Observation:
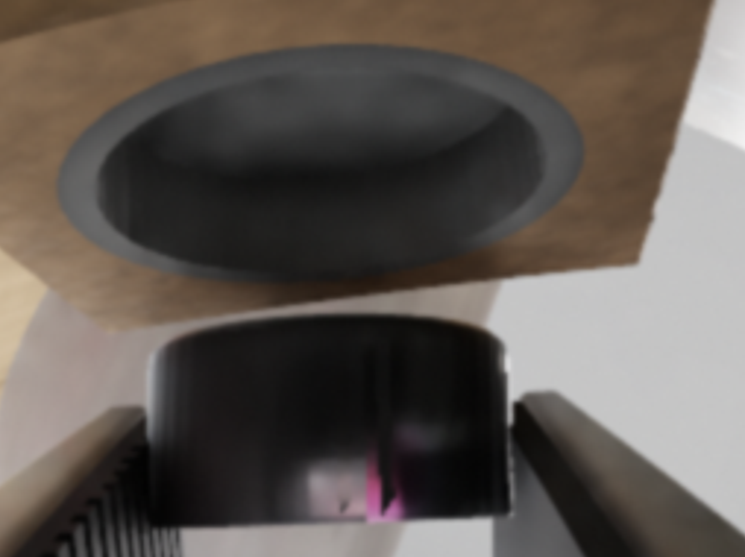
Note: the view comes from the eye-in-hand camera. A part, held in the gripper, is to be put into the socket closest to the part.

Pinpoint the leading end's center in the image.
(327, 345)
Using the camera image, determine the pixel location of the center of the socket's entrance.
(322, 189)
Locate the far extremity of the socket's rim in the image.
(328, 270)
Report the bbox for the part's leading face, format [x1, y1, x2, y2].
[149, 310, 505, 371]
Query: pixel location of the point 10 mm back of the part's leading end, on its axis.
(330, 446)
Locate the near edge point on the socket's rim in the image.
(313, 70)
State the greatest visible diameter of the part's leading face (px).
356
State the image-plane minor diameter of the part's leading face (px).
60
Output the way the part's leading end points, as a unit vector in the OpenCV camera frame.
[-0.04, -1.00, 0.00]
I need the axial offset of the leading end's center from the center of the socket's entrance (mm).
8.0
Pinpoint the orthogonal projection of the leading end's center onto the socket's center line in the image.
(329, 277)
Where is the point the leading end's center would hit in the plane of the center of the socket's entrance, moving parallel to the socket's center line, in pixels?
(321, 270)
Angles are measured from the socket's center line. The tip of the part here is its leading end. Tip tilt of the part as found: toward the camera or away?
As found, the tip is tilted 8° toward the camera.
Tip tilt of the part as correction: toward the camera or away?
As correction, the tip should be tilted 8° away from the camera.
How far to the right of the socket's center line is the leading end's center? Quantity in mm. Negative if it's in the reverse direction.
-0.7
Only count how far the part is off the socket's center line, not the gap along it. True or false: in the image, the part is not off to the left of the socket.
False
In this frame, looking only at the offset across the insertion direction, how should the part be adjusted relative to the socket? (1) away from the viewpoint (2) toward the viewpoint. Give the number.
2
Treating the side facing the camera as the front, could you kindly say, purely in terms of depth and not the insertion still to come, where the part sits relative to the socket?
Behind it
